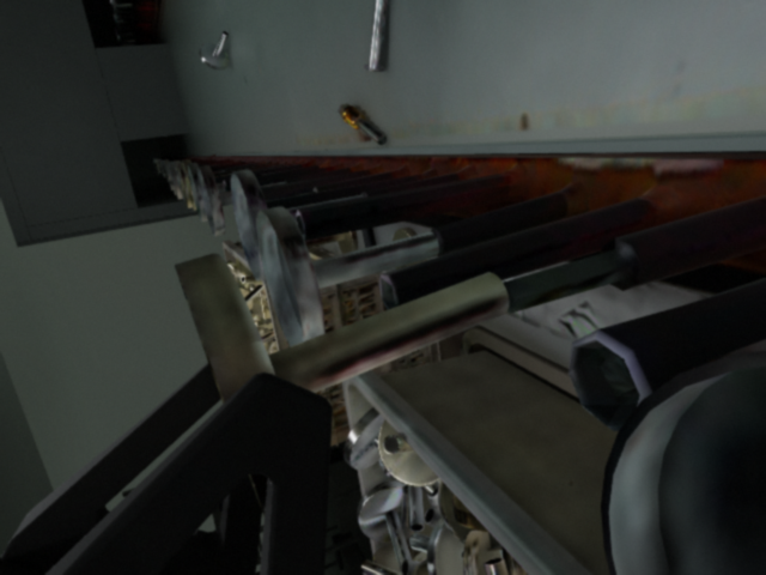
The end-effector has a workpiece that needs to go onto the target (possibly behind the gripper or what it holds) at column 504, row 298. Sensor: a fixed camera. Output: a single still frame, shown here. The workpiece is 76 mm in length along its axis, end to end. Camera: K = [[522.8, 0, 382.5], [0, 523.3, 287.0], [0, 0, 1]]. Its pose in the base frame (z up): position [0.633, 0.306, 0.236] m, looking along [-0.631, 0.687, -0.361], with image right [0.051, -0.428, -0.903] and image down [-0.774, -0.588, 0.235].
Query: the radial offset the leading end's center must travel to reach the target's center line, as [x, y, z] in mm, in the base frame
[0.3, -3.0, 0.0]
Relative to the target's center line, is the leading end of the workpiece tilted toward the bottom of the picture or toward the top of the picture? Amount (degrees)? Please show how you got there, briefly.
Leading end at (494, 293)
50 mm back along its center line: (328, 359)
If it were straight, that would be at (324, 342)
The difference has a component of 16.9 px toward the bottom of the picture
At about 4.13 px/mm, that's 16.9 / 4.13 = 4.1 mm
Its rear end leans asin(4.1 / 50) = 5° that way, so its leading end points toward the top of the picture
=> up, 5°
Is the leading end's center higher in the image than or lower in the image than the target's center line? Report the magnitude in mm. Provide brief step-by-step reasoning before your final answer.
Leading end at (494, 293), target at (504, 298)
Gap along the axis ≈ 0.9 mm
Pushed straight on, it lands at (497, 292)
Its miss has a component of 7.6 px toward the top of the picture
Scale that way ≈ 3.65 px/mm
Offset = 7.6 / 3.65 = 2.1 mm
=> higher, 2.1 mm
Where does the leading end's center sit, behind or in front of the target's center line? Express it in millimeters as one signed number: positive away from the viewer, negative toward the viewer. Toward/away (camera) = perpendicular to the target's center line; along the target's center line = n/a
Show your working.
Leading end at (494, 293), target at (504, 298)
Gap along the axis ≈ 0.9 mm
Pushed straight on, it lands at (497, 292)
Its miss has a component of 4.6 px away from the viewer
Scale that way ≈ 2.03 px/mm
Offset = 4.6 / 2.03 = 2.3 mm
=> 2.3
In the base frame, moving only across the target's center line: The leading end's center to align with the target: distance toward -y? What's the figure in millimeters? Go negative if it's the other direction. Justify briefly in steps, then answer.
Move toward the bottom of the picture ≈ 2.1 mm, along [-0.68, -0.74, 0.00]
Move away from the viewer ≈ -2.3 mm, along [-0.74, 0.68, 0.00]
y: 2.1 × -0.74 + -2.3 × 0.68 = -3.1 mm
=> 3.1
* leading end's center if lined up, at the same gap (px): (501, 299)
